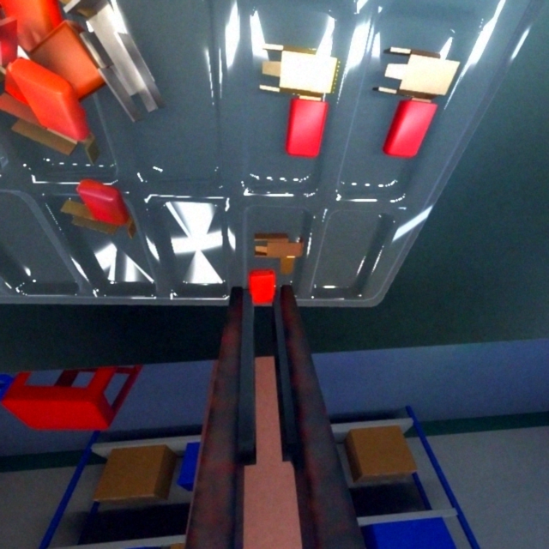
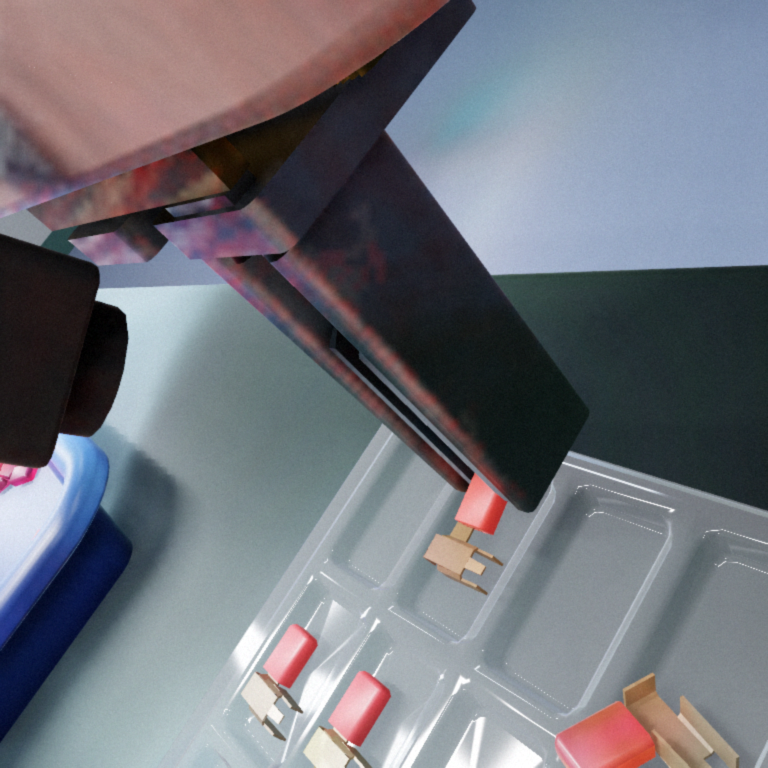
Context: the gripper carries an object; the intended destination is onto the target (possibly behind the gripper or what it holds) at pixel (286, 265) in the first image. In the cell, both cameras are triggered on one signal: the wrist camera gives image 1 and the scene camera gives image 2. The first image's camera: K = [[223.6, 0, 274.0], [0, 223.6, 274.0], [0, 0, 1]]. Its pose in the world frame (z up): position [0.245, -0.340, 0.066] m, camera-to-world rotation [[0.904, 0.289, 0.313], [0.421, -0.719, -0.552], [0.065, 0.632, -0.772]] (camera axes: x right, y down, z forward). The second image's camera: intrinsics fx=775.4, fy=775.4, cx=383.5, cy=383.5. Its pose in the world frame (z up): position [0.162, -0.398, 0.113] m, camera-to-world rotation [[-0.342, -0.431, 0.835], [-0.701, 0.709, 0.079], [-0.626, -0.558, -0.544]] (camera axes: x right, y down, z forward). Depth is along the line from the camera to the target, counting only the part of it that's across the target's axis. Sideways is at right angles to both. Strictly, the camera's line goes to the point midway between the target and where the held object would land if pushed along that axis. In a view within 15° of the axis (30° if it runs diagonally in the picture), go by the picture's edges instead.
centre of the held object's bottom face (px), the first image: (261, 283)
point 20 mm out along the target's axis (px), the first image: (294, 308)
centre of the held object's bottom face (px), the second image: (492, 504)
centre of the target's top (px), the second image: (467, 521)
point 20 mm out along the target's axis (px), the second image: (404, 470)
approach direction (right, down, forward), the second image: [0.63, 0.56, 0.54]
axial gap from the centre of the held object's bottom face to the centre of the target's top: 5 mm
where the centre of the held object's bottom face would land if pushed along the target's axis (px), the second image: (507, 517)
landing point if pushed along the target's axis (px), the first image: (261, 273)

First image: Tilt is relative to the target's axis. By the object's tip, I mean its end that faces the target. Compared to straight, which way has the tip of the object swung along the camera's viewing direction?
Away from the camera

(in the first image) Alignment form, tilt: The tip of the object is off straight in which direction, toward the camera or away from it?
The tip is off straight by 7° away from the camera.

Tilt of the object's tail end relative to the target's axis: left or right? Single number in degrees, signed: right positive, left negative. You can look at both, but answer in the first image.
1

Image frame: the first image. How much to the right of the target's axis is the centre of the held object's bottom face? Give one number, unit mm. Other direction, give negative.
-9

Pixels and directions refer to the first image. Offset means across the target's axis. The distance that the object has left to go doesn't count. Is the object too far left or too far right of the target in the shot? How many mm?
Left, 9 mm

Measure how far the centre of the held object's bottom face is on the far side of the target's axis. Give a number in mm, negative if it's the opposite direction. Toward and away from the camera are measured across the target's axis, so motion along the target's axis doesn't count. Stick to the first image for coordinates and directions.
3

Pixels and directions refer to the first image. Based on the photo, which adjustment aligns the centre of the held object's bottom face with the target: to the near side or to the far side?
near side

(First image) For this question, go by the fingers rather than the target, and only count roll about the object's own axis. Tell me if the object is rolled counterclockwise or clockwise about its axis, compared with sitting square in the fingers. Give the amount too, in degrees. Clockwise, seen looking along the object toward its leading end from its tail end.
0°
